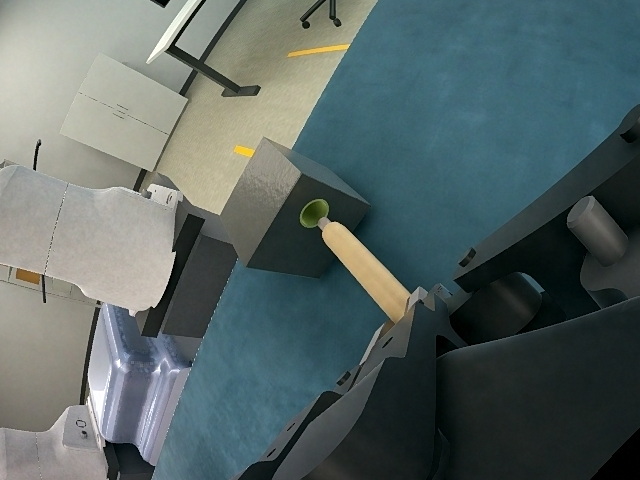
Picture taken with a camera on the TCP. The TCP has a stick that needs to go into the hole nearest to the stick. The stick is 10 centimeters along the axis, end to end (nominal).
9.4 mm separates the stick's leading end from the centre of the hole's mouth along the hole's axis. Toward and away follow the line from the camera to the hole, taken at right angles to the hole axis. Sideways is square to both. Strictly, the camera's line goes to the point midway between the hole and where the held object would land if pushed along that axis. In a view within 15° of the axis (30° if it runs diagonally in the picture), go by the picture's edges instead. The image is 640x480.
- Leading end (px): (321, 220)
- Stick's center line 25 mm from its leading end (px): (350, 252)
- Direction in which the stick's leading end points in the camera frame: [-0.53, -0.61, 0.59]
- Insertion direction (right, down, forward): [-0.49, -0.59, 0.64]
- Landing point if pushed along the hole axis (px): (312, 211)
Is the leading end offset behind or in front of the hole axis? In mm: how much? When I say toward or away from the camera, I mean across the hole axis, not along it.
2.4 mm in front
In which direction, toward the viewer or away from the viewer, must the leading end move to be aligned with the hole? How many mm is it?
2.4 mm away
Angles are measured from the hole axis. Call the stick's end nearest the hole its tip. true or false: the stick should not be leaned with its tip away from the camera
false
